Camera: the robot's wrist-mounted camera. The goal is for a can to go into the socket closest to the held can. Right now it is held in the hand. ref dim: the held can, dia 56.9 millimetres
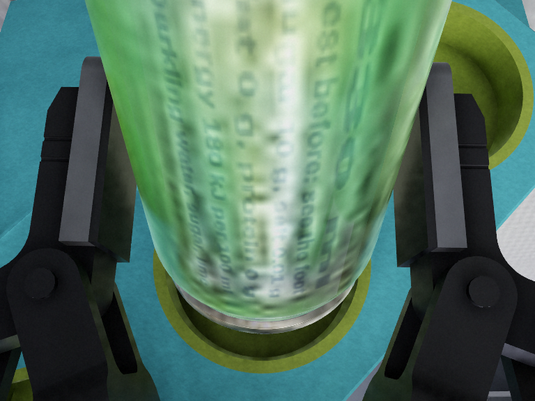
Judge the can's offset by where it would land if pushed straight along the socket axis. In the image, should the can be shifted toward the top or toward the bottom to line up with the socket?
Toward the bottom
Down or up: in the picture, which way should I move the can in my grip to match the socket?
down
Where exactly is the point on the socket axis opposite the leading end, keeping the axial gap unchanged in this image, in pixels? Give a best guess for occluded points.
(263, 252)
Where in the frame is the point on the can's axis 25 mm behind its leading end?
(265, 184)
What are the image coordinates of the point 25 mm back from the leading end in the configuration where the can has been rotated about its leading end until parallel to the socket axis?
(265, 226)
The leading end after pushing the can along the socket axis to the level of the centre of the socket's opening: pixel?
(263, 251)
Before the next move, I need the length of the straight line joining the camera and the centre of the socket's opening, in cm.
15.9 cm
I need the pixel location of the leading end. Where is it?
(264, 243)
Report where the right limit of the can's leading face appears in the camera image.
(360, 243)
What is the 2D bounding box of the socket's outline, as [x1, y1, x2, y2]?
[165, 166, 359, 360]
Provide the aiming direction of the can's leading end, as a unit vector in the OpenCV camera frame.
[-0.01, 0.62, 0.78]
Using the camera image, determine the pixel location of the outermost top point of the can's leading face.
(264, 170)
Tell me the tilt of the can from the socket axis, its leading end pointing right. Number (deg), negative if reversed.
0
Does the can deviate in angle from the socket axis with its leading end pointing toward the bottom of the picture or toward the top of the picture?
Down
